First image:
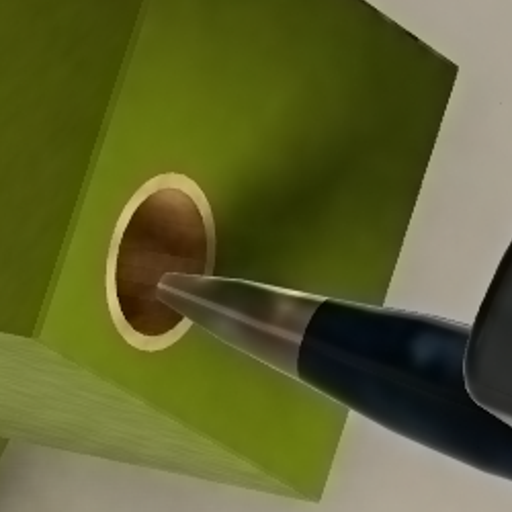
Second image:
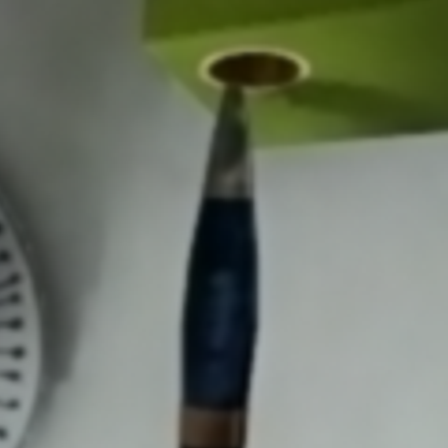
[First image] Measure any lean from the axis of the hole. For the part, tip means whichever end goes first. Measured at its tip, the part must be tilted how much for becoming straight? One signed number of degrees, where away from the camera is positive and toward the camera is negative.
+13°

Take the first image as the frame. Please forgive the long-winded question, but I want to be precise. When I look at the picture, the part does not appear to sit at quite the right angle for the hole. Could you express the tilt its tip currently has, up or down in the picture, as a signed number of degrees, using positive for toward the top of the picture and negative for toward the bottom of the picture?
+8°

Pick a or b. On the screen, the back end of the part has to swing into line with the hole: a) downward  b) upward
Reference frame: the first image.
b

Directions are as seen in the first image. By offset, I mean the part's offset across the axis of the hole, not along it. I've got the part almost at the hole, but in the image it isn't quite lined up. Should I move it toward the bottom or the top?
top

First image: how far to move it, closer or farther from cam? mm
farther, 2 mm

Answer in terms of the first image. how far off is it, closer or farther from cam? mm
closer, 2 mm

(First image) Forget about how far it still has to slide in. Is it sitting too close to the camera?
Yes
